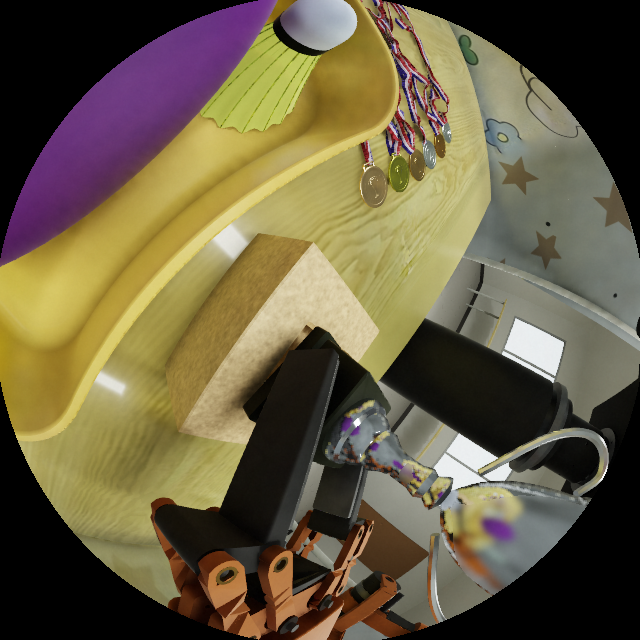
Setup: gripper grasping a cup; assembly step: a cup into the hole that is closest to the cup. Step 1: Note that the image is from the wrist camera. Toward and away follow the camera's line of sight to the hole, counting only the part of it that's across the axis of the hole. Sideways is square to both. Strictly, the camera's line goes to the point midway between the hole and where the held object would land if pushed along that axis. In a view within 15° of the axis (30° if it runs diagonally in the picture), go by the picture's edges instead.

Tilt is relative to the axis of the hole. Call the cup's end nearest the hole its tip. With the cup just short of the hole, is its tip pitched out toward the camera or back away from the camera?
Back away from the camera
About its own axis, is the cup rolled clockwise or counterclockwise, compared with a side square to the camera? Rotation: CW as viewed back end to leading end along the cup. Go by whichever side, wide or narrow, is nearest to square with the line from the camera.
counterclockwise
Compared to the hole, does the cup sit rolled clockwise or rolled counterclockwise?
clockwise
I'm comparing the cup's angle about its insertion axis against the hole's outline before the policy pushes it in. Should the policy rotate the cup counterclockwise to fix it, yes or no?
Yes.
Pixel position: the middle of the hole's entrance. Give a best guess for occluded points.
(304, 382)
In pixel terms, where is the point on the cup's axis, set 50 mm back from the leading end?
(379, 451)
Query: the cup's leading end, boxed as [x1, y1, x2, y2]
[240, 324, 353, 436]
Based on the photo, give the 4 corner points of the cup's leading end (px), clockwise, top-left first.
(317, 324), (353, 372), (297, 436), (240, 408)
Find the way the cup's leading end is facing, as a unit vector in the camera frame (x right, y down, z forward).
[-0.60, -0.30, 0.74]
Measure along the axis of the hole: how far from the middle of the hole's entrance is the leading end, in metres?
0.004 m
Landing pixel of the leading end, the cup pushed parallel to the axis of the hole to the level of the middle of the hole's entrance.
(301, 385)
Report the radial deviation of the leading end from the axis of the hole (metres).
0.002 m
